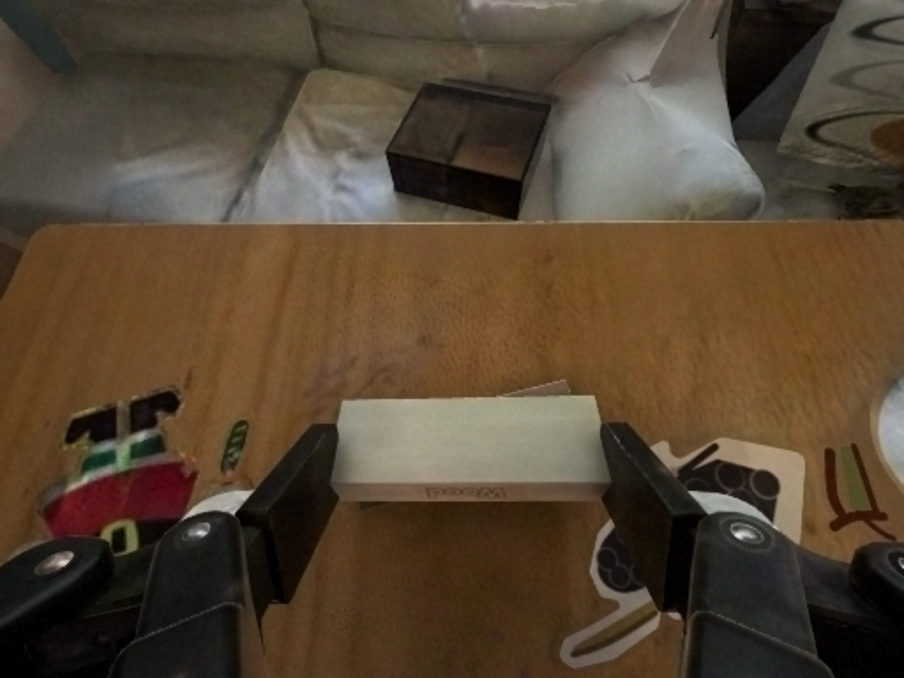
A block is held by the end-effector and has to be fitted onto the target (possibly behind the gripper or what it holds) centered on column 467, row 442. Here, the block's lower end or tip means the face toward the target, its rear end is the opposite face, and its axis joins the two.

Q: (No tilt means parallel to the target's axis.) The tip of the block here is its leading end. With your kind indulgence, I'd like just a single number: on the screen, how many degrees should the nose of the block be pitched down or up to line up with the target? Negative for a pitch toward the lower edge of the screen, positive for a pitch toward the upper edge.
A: +20°
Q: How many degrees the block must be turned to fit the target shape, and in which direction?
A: 13° counterclockwise
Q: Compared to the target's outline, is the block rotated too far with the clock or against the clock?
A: with
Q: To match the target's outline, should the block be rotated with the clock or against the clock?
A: against
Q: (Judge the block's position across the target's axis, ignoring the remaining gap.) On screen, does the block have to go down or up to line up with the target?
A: Up
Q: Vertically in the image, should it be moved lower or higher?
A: Higher
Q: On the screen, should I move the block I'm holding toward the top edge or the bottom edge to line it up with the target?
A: top
